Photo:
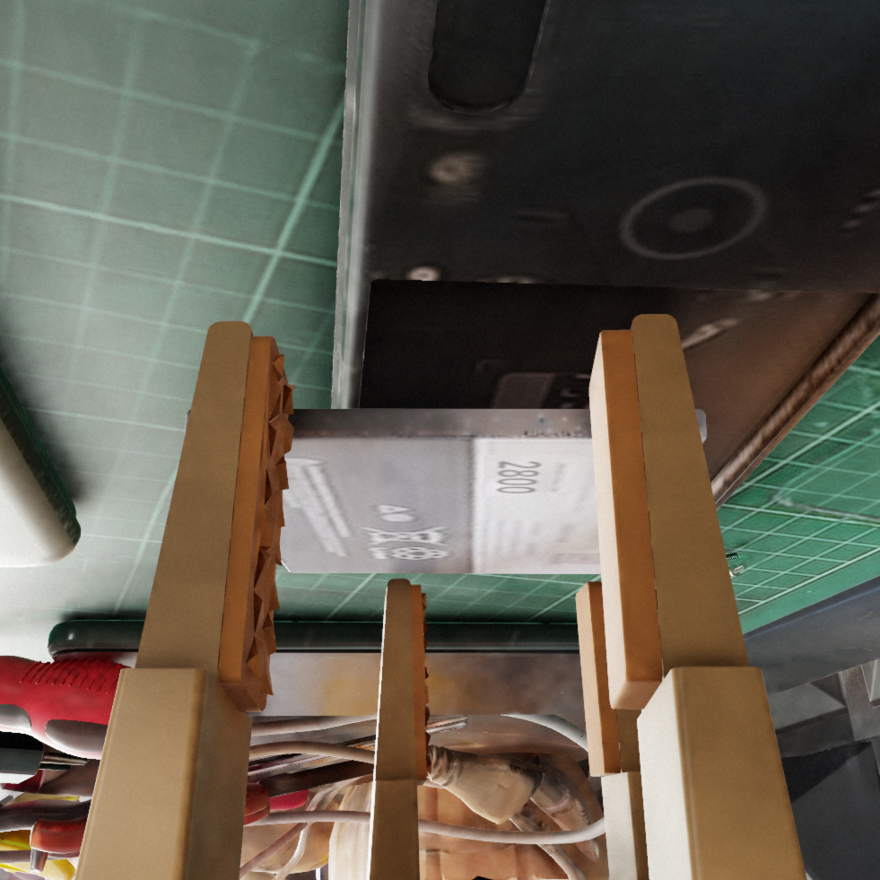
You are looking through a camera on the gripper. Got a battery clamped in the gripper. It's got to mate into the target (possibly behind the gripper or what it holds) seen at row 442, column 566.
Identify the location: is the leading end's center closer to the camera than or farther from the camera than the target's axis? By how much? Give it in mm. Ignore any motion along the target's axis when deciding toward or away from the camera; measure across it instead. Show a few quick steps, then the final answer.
Leading end at (447, 497), target at (566, 442)
Gap along the axis ≈ 6.5 mm
Pushed straight in, it lands at (445, 457)
Its miss has a component of 6.5 px farther from the camera
Scale that way ≈ 2.86 px/mm
Offset = 6.5 / 2.86 = 2.3 mm
=> 2.3 mm farther
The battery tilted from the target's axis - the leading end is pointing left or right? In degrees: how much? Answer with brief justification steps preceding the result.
Leading end at (447, 497)
10 mm back along its center line: (447, 564)
If it were straight, that would be at (450, 562)
The difference has a component of 4.4 px left
At about 6.94 px/mm, that's 4.4 / 6.94 = 0.6 mm
Its back end leans asin(0.6 / 10) = 3° that way, so its leading end points right
=> 3° right
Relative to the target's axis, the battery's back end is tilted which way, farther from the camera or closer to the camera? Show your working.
Leading end at (447, 497)
10 mm back along its center line: (447, 564)
If it were straight, that would be at (450, 562)
The difference has a component of 2.8 px farther from the camera
At about 2.34 px/mm, that's 2.8 / 2.34 = 1.2 mm
Its back end leans asin(1.2 / 10) = 7° that way, so its leading end points closer to the camera
=> Farther
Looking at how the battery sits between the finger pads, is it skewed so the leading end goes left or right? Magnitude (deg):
1° right
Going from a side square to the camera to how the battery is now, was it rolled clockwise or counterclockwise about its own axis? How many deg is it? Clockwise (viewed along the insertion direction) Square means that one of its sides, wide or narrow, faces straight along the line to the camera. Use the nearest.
1° counterclockwise
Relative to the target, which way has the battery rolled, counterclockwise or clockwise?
Counterclockwise
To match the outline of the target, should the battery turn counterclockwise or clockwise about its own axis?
Clockwise
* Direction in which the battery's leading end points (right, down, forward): [0.02, -0.95, 0.33]
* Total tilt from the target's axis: 8°
